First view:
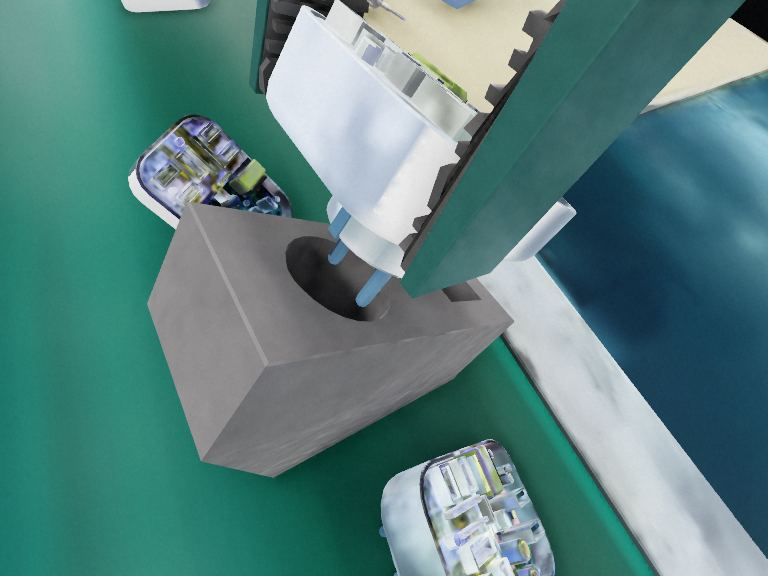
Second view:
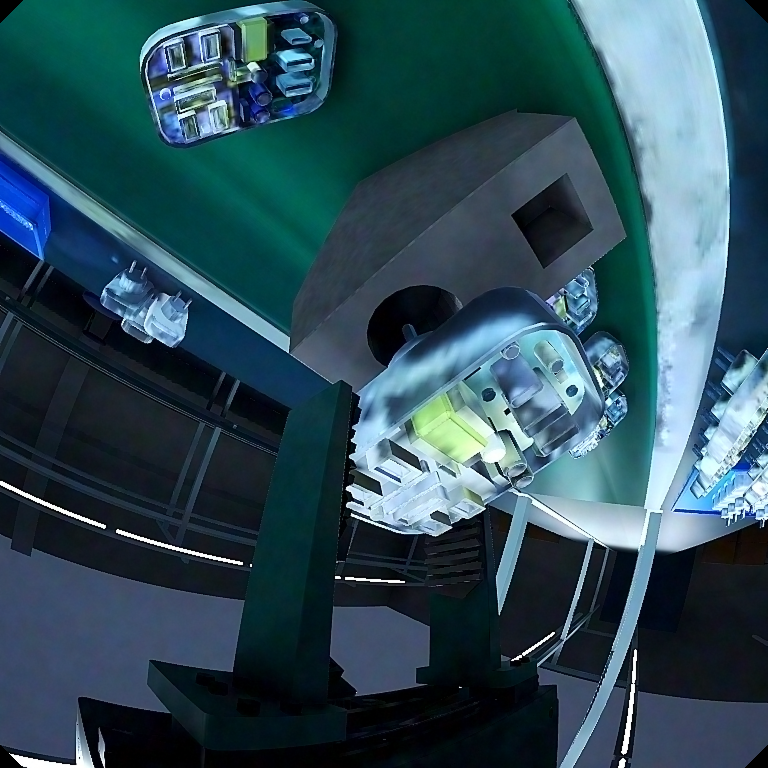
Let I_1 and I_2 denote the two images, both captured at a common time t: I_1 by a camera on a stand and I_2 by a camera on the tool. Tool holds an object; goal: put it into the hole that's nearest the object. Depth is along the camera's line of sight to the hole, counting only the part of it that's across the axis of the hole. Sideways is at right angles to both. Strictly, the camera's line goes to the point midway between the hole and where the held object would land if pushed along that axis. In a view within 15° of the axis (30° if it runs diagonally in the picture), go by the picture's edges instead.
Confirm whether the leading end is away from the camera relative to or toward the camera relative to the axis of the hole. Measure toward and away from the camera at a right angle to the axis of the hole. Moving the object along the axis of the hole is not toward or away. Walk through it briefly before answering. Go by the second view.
The second view: leading end at [421, 341], hole at [417, 331]
The first view: leading end at [345, 282], hole at [340, 276]
Let g be the gap along the axis, d the offset away from the second view's camera, and s the offset to the right in the second view
s ≈ -0.1 mm
In the second view it looks 4.2 mm out along the axis: 0.58 g + 0.82 d = 4.2
In the first view it looks -0.9 mm out along the axis: 0.86 g - 0.42 d + 0.29 s = -0.9
Solving: g = 1.1 mm, d = 4.3 mm
Answer: away
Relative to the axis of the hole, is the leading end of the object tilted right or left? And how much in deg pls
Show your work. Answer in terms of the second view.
Leading end at [421, 341]
50 mm back along its center line: [463, 435]
If it were straight, that would be at [461, 435]
The difference has a component of 1.4 px right
At about 3.38 px/mm, that's 1.4 / 3.38 = 0.4 mm
Its tail end leans asin(0.4 / 50) = 0° that way
Answer: 0°
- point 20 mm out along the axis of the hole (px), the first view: [372, 231]
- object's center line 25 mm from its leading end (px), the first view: [387, 224]
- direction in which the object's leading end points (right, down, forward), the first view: [-0.56, 0.68, 0.47]
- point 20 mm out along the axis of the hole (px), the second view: [431, 362]
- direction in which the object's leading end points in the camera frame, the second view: [-0.17, -0.64, 0.75]
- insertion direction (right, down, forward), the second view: [-0.16, -0.64, 0.75]
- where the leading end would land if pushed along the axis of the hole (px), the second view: [421, 339]
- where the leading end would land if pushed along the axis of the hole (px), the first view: [343, 284]
